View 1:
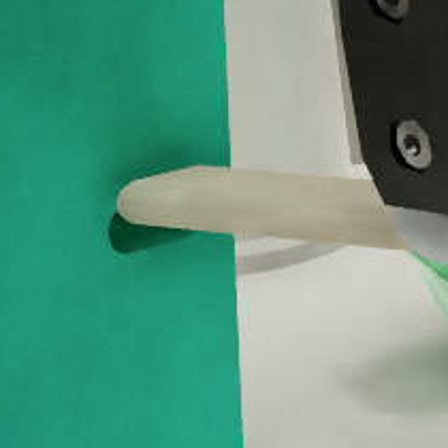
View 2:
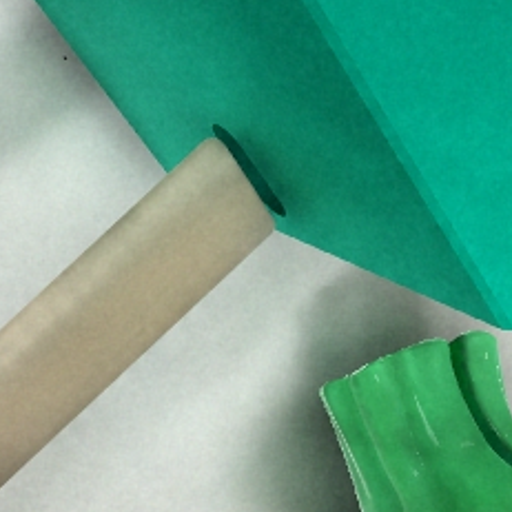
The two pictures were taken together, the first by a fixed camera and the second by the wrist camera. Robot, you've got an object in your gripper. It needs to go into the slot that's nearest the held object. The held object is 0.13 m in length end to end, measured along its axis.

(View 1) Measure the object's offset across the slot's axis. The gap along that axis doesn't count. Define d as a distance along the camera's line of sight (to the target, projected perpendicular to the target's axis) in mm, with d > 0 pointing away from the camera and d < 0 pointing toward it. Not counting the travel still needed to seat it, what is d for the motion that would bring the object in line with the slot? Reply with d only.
2
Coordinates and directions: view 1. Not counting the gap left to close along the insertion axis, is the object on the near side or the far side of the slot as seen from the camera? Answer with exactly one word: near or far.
near
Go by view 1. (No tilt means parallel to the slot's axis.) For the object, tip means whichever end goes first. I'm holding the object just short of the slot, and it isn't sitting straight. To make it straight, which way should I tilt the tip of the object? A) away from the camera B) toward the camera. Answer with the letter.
B
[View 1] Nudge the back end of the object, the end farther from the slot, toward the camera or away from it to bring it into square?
Away from it
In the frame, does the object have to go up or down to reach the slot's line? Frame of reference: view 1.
It has to go down in the frame.
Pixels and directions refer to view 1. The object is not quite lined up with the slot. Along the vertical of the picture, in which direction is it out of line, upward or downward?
Upward
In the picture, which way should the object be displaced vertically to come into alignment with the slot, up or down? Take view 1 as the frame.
Down
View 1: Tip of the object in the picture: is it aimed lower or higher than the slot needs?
lower
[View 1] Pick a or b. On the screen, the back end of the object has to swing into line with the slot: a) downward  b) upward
a
